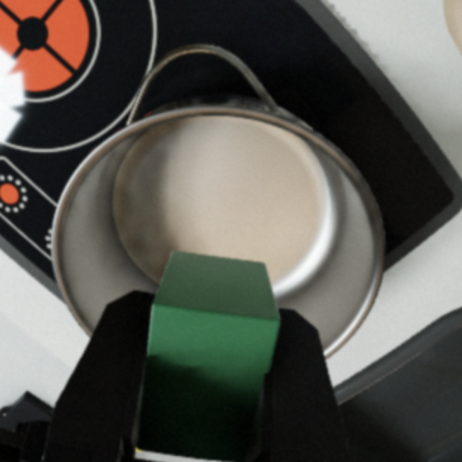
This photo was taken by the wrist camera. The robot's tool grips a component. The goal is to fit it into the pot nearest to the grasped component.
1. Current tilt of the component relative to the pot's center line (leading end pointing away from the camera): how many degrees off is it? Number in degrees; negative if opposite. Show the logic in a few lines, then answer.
If it were straight, the component would be seen about 39° from end-on
It's seen about 25° from end-on
Its rear end leans 39 - 25 = 14° nearer to the camera, so its leading end points further from the camera
Answer: 14
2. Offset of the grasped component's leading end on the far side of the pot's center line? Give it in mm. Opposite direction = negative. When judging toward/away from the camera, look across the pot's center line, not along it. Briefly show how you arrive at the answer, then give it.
Leading end at [209, 319], pot at [215, 275]
Gap along the axis ≈ 35.4 mm
Pushed straight in, it lands at [215, 255]
Its miss has a component of 20.3 px nearer to the camera
Scale that way ≈ 2.42 px/mm
Offset = 20.3 / 2.42 = 8.4 mm
Answer: -8.4
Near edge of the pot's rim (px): [228, 113]
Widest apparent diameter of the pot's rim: 321 px
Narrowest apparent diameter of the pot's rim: 273 px
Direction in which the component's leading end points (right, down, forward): [0.10, -0.18, 0.98]
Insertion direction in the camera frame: [0.12, -0.42, 0.90]
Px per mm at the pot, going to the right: 2.8
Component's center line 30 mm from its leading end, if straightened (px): [201, 399]
